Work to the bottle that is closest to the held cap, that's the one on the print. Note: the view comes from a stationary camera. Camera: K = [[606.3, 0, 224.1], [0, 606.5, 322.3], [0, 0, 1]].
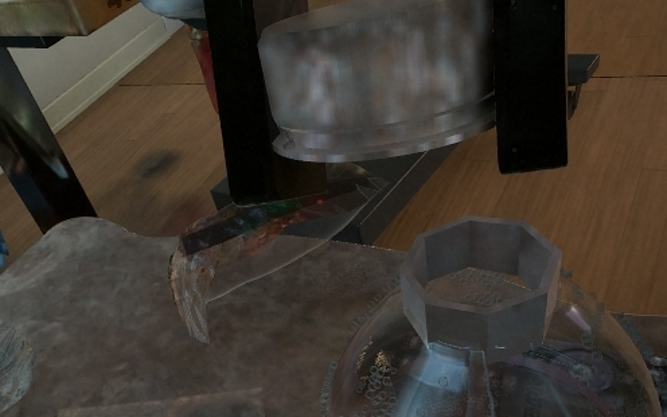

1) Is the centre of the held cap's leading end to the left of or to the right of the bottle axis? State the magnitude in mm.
Left, 11.3 mm
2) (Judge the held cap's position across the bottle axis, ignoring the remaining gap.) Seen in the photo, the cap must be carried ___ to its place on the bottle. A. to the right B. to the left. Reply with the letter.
A
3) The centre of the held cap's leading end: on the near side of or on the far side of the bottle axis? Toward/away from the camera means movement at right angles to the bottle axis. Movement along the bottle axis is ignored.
Near side
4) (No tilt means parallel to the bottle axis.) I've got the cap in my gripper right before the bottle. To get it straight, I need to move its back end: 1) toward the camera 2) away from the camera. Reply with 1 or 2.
1
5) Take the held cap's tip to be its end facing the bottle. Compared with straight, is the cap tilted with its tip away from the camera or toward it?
It's tilted with its tip toward the camera.
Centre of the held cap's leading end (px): (386, 123)
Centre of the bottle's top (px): (476, 261)
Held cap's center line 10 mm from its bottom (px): (379, 41)
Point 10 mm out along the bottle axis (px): (476, 211)
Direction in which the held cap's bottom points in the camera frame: [0.22, 0.84, 0.49]
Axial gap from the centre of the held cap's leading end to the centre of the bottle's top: 30.7 mm
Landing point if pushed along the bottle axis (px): (405, 293)
